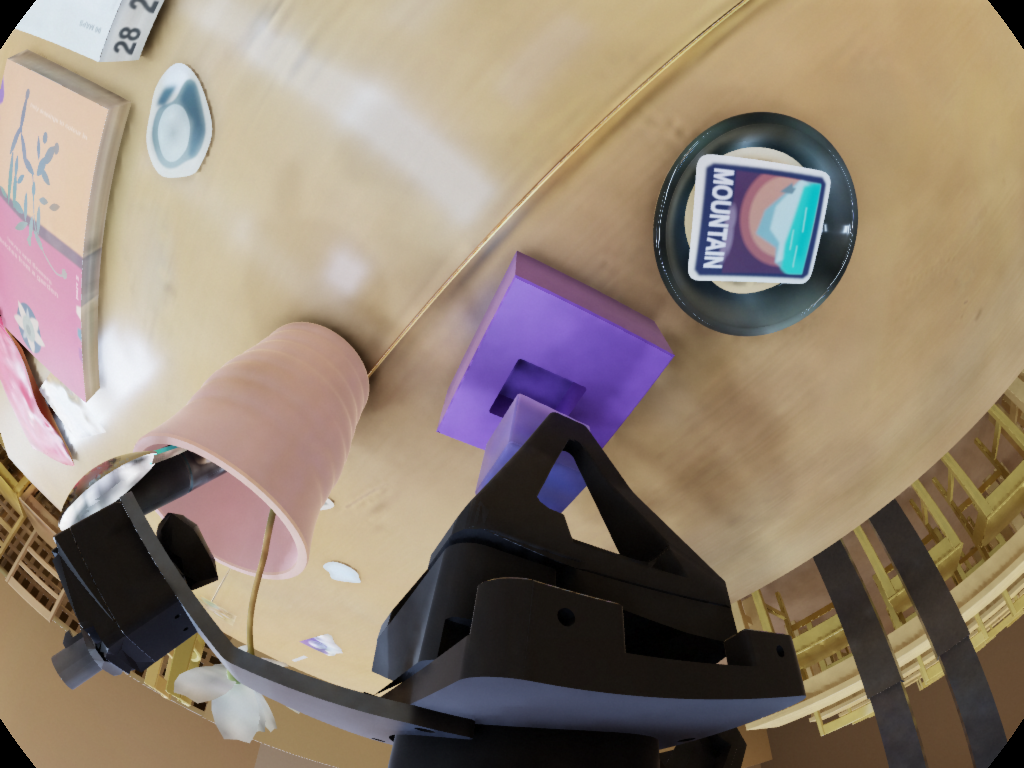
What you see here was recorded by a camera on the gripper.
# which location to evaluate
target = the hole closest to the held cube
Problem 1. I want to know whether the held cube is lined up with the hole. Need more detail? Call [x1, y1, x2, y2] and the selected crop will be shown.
[420, 310, 620, 510]
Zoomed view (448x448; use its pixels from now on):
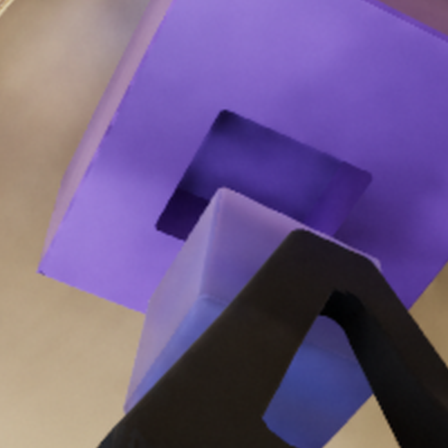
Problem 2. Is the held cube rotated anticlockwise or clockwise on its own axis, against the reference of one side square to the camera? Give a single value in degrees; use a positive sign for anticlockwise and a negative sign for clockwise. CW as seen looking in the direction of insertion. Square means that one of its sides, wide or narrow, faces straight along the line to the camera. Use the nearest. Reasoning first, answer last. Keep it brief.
Across its leading end, its midline runs from (182, 243) to (339, 314)
Square to the camera, that would run from (173, 271) to (351, 288)
So it's rolled about 24° clockwise
Final answer: -24
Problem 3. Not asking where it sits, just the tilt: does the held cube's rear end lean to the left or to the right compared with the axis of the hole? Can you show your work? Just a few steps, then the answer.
Leading end at (262, 280)
10 mm back along its center line: (258, 320)
If it were straight, that would be at (263, 321)
The difference has a component of 4.9 px to the left
At about 6.31 px/mm, that's 4.9 / 6.31 = 0.8 mm
Its rear end leans asin(0.8 / 10) = 5° that way, so its leading end points to the right
Final answer: left
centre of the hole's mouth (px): (262, 202)
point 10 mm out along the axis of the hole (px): (263, 235)
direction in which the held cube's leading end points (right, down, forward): [0.11, -0.54, 0.84]
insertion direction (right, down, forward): [0.03, -0.55, 0.83]
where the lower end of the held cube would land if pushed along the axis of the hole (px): (260, 203)
